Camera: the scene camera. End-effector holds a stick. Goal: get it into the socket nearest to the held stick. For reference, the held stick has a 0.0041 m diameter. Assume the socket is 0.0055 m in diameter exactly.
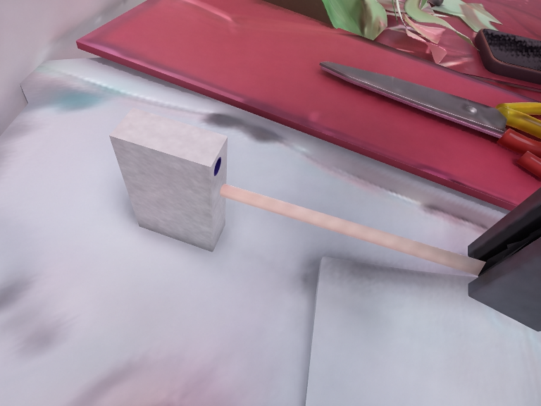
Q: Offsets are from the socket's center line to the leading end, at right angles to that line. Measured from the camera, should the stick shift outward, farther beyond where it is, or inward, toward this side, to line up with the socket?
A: Outward

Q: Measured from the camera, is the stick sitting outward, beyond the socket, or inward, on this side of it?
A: Inward

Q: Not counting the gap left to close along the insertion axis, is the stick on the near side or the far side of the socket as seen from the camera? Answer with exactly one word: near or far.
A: near

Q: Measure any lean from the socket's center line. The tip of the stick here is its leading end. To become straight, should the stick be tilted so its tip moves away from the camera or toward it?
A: It should be tilted so its tip moves toward the camera.

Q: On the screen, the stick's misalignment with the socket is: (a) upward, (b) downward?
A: (b) downward

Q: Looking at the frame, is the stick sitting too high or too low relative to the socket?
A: Too low
